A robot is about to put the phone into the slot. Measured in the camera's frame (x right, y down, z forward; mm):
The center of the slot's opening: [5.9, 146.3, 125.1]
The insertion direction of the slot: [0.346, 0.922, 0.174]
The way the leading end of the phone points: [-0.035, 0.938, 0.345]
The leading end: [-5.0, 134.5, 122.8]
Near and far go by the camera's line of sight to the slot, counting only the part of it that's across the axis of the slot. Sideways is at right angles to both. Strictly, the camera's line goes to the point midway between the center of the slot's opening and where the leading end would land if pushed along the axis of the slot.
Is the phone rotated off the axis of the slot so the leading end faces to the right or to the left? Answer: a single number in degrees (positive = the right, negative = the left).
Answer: -14.0
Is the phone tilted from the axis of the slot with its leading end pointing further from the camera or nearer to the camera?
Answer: further
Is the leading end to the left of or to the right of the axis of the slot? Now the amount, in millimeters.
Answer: left, 5.2 mm
